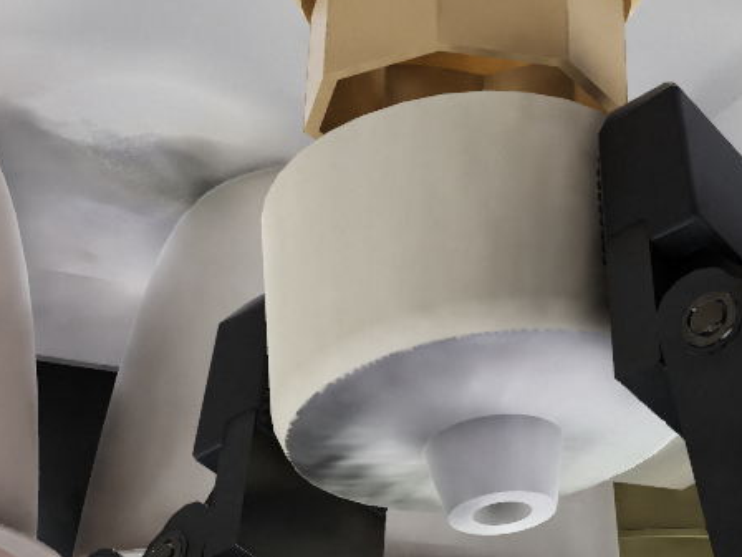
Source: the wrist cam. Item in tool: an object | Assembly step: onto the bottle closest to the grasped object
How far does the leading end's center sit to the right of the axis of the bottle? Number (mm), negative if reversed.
-0.3
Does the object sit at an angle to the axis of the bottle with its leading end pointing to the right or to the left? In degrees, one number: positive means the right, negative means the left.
-7
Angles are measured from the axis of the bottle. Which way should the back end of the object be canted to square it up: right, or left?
It should be canted left.
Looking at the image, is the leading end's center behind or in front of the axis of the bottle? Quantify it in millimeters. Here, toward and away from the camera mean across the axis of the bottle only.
in front, 0.1 mm
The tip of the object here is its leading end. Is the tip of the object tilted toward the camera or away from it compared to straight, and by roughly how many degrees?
Away from the camera, 10°
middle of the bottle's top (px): (462, 123)
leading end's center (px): (458, 201)
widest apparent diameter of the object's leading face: 394 px
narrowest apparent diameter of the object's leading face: 217 px
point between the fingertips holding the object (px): (484, 236)
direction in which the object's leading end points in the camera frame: [-0.09, -0.80, 0.60]
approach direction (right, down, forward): [0.03, -0.89, 0.45]
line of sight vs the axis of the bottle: 63°
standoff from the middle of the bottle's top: 8.3 mm
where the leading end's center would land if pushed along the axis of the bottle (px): (459, 122)
